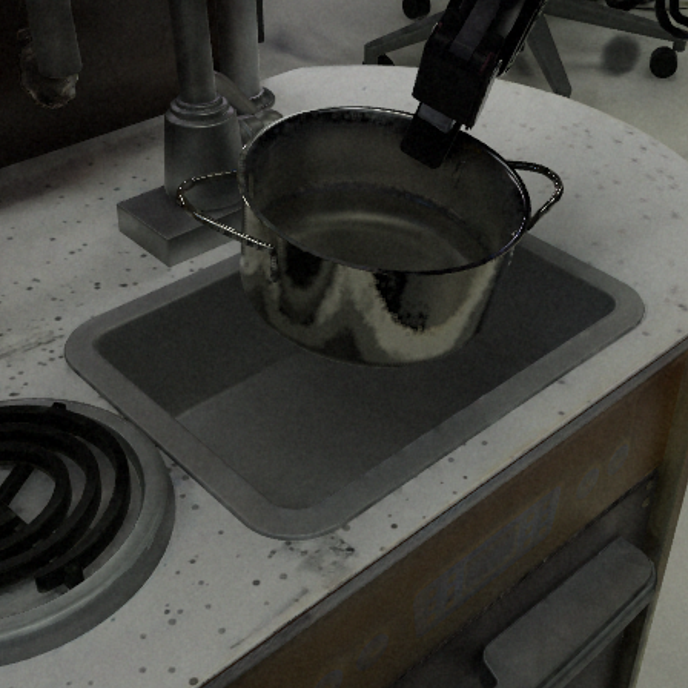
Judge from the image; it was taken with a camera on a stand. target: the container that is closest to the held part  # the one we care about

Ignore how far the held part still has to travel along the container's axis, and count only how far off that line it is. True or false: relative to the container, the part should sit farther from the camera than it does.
True
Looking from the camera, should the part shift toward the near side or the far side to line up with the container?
Far side
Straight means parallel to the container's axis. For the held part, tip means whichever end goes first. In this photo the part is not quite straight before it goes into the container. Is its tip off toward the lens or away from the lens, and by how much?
Away from the lens, 4°
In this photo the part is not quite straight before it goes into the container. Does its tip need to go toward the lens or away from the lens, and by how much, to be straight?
Toward the lens, 4°
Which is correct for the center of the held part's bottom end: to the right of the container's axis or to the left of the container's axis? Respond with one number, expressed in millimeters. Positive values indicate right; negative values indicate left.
0
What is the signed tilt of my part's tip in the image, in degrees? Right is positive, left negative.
-7°
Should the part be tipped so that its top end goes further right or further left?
left
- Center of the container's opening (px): (366, 320)
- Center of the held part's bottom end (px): (366, 291)
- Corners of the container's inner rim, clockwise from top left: (83, 340), (415, 189), (628, 301), (292, 519)
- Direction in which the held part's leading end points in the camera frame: [-0.16, 0.77, 0.62]
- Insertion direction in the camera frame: [-0.03, 0.82, 0.57]
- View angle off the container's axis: 54°
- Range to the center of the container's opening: 54.6 cm
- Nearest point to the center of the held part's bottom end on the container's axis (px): (367, 265)
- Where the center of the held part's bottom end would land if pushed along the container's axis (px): (365, 346)
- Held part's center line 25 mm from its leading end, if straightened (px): (367, 246)
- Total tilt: 9°
